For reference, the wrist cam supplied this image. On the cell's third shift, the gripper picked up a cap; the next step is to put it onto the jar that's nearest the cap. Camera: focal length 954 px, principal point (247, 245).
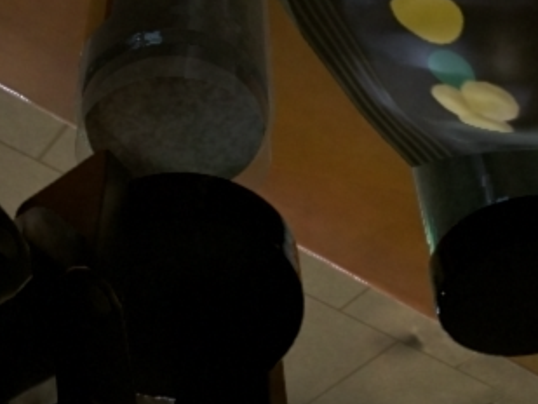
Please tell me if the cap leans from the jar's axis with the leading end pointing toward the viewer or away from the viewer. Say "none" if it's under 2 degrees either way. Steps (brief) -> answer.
If it were straight, the cap would be seen about 48° from end-on
It's seen about 40° from end-on
Its back end leans 48 - 40 = 8° toward the viewer, so its leading end points away from the viewer
Final answer: away

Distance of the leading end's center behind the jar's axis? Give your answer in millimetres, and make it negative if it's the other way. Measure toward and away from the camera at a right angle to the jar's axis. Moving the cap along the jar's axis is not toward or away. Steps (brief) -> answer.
Leading end at (180, 269), jar at (174, 130)
Gap along the axis ≈ 32.4 mm
Pushed straight on, it lands at (184, 155)
Its miss has a component of 25.1 px away from the viewer
Scale that way ≈ 3.68 px/mm
Offset = 25.1 / 3.68 = 6.8 mm
Final answer: 6.8
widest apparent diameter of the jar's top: 176 px
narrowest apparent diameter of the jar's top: 138 px
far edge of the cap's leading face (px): (177, 353)
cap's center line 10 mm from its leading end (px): (180, 305)
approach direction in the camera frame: [-0.03, -0.72, 0.69]
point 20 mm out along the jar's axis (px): (172, 196)
